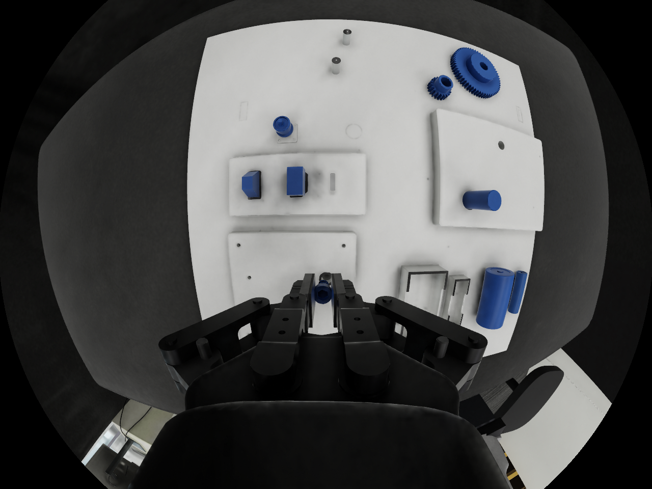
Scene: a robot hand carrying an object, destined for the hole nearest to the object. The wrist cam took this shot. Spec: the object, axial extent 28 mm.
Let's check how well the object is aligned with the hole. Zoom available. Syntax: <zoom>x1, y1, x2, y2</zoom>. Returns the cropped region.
<zoom>270, 240, 370, 340</zoom>
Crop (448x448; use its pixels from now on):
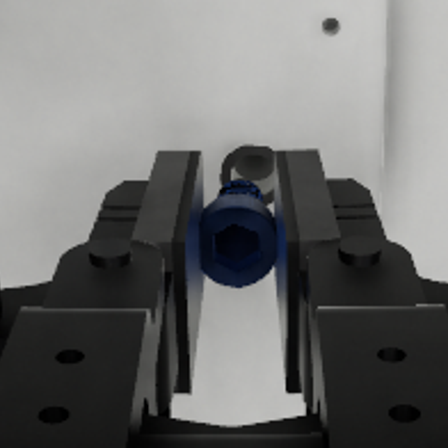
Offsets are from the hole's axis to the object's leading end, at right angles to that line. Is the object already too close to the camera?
Yes
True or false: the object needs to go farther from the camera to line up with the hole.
True
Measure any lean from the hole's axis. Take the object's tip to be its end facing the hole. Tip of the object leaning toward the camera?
No
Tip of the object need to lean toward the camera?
Yes
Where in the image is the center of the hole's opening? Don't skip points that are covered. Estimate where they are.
[254, 176]
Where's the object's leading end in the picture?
[239, 200]
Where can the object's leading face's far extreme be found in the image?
[238, 223]
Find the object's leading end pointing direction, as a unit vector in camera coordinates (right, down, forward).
[0.00, -0.07, 1.00]
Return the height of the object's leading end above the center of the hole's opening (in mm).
15 mm
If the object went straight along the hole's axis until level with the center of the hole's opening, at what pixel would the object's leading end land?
[242, 172]
